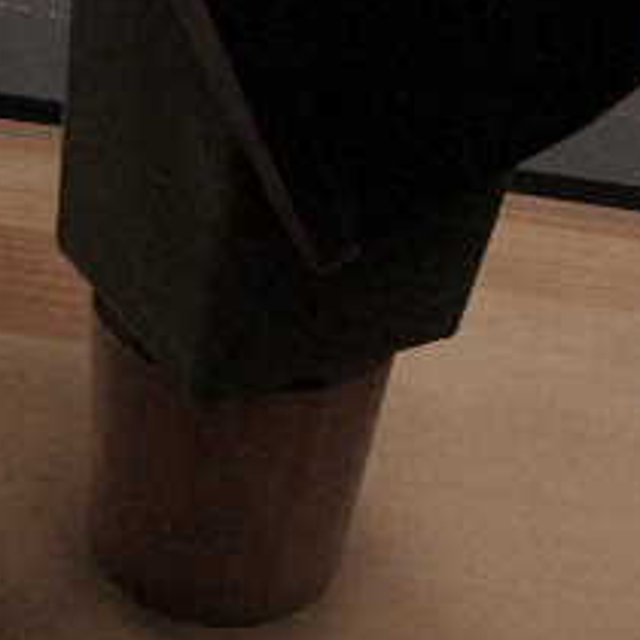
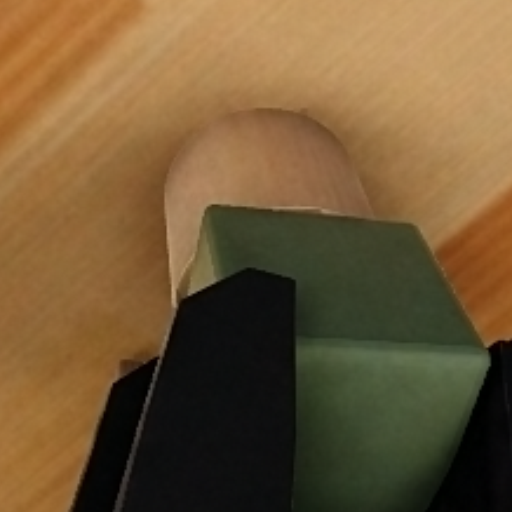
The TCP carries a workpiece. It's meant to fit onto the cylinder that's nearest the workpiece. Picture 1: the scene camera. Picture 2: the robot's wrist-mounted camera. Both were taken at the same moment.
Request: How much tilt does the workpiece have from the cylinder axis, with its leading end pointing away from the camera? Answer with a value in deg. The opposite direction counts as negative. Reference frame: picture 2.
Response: +0.3
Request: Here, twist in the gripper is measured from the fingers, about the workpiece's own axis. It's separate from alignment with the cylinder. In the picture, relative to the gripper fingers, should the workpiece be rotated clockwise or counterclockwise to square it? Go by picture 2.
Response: It should be rotated clockwise.
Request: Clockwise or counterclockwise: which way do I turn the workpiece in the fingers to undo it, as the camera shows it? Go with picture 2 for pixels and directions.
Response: clockwise
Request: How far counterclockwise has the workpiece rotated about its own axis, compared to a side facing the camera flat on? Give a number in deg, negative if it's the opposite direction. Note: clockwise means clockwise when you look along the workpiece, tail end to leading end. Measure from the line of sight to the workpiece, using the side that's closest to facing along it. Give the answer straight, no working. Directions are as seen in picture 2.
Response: -25.6
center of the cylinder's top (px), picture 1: [247, 300]
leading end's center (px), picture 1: [253, 289]
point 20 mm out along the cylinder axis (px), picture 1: [279, 88]
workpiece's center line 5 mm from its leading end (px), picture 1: [262, 241]
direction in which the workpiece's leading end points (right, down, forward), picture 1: [-0.15, 0.82, 0.55]
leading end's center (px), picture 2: [292, 309]
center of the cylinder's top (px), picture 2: [288, 306]
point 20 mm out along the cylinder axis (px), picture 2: [314, 410]
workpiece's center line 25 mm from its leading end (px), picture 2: [333, 443]
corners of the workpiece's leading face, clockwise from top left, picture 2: [204, 198], [421, 221], [366, 402], [168, 394]
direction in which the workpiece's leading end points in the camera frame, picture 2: [-0.24, -0.53, 0.81]
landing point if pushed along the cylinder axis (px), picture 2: [290, 303]
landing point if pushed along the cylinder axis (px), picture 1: [251, 300]
